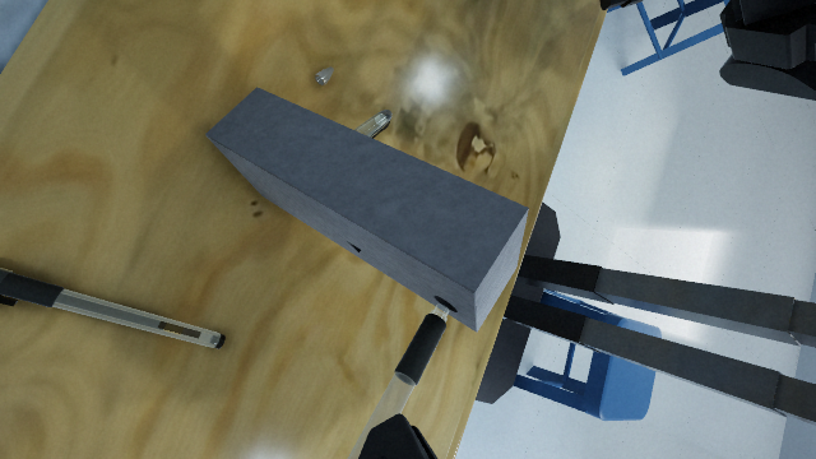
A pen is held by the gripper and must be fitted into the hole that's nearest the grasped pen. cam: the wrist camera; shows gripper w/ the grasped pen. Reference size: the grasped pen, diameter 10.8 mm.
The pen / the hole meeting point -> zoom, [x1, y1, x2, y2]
[370, 270, 500, 400]
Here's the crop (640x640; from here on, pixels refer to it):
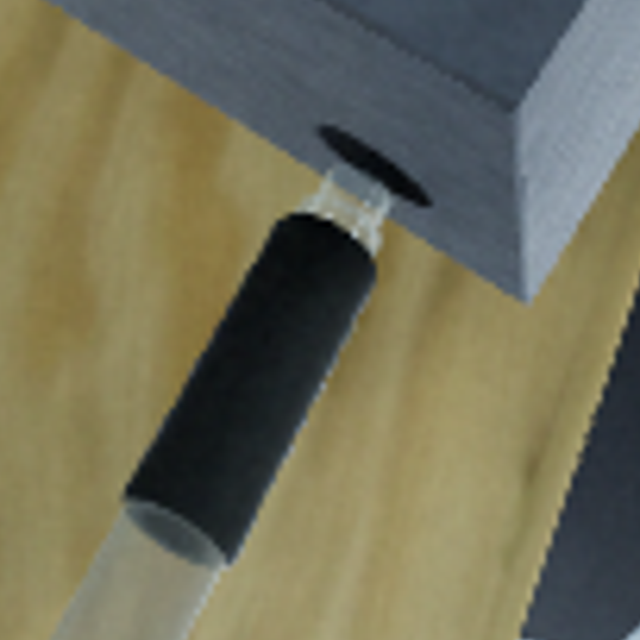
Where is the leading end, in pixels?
(359, 187)
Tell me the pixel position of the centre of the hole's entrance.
(372, 165)
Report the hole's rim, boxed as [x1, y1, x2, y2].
[315, 124, 431, 207]
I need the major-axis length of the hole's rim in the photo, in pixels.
139 px
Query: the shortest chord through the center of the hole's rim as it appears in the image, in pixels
28 px
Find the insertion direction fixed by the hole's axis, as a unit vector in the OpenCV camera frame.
[0.58, -0.76, 0.30]
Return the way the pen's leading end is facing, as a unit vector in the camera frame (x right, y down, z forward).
[0.48, -0.66, 0.59]
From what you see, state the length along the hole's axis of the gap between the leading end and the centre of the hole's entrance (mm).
1.3 mm
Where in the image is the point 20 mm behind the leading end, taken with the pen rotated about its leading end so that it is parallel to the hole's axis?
(241, 366)
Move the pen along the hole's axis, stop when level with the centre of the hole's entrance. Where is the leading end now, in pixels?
(367, 176)
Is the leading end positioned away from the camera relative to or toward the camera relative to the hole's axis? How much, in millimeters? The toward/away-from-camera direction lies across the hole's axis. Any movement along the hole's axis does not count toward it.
Unclear from this view: somewhere between 2.0 mm away and 15.0 mm away. I'd look again from closer, or from another side.
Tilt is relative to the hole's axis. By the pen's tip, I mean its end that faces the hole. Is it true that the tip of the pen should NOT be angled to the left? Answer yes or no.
yes
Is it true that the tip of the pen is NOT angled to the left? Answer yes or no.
no
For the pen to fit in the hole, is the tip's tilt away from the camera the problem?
Yes
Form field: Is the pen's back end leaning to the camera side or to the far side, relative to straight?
The back end leans 18° to the camera side.
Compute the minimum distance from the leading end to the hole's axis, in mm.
5.6 mm
